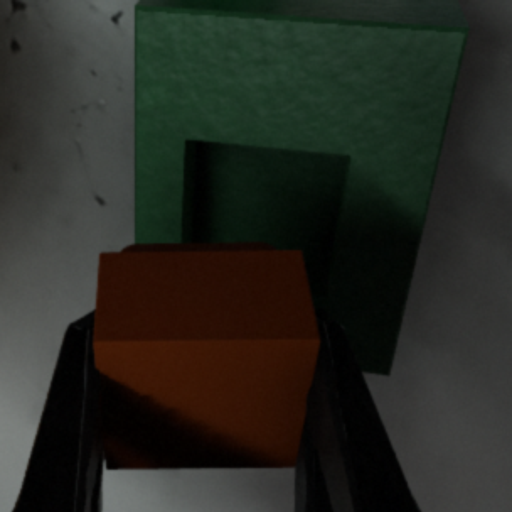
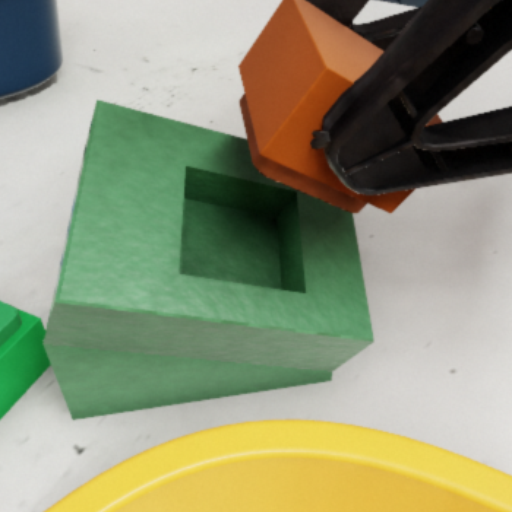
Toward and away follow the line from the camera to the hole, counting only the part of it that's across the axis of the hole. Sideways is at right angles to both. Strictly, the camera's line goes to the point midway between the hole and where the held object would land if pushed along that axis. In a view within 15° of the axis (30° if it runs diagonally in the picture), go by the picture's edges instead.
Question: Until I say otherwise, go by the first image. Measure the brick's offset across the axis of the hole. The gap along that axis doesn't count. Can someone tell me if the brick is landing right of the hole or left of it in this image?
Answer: It's landing left of it.

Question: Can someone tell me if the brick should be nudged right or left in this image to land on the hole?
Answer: It should be nudged right.

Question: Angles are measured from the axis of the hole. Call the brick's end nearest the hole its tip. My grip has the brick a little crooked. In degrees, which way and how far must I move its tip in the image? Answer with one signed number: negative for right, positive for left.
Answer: -15°

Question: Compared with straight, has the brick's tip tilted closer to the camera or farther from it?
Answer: Closer to the camera.

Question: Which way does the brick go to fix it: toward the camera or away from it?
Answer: Away from the camera, 1.8 mm.

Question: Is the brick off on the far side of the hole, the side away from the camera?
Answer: No
